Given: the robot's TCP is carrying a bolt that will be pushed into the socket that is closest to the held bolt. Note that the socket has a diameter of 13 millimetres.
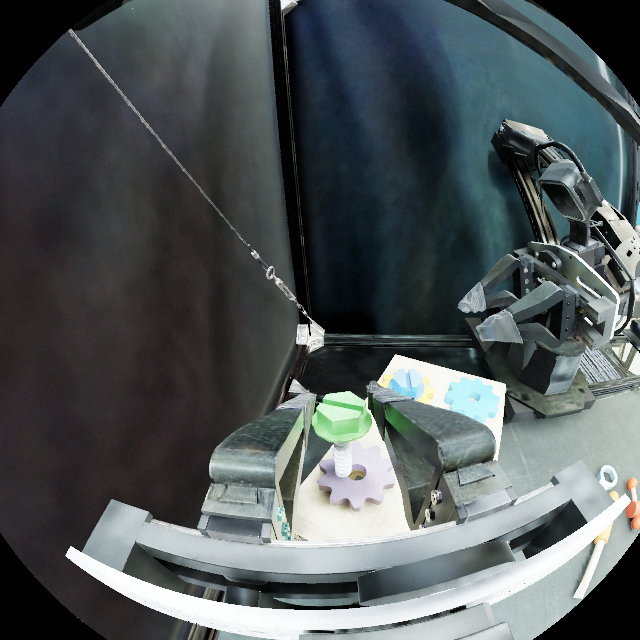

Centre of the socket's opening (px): (356, 472)
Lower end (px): (343, 471)
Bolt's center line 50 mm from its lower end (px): (341, 418)
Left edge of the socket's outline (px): (346, 472)
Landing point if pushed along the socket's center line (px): (343, 472)
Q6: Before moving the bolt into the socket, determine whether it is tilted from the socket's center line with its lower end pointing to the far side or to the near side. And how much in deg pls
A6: Near side, 9.0°
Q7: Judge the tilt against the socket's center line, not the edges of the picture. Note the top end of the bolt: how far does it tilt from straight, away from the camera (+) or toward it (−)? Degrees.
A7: 9.0°
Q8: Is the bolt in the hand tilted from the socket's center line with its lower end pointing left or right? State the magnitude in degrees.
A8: 0.0°
